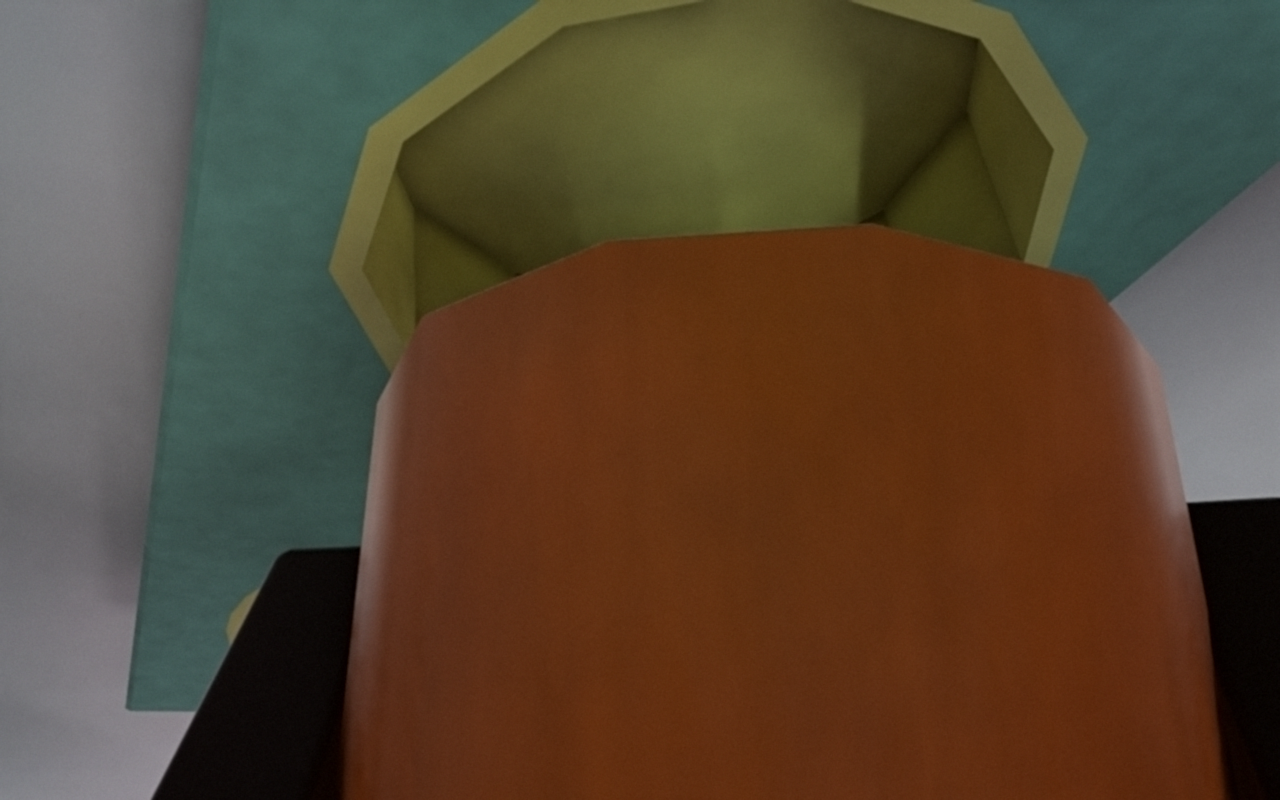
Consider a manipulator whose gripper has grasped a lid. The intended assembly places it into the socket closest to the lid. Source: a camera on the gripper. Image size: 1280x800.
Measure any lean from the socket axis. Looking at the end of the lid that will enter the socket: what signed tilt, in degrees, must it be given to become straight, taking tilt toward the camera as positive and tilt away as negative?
-6°

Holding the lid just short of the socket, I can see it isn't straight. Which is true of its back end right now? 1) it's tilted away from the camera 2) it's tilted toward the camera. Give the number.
1

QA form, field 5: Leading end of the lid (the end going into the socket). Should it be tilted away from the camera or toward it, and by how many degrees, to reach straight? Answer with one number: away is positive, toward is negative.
6°

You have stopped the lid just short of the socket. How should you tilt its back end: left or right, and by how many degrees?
Right, 8°

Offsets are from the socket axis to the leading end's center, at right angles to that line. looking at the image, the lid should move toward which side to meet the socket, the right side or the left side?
the left side

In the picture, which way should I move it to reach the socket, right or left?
left

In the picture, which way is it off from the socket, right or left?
right

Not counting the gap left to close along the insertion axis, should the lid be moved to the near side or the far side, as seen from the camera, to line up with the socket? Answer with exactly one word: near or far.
far

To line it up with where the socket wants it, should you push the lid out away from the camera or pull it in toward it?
Push out

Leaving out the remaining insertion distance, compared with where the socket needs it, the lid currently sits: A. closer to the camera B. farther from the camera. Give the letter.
A
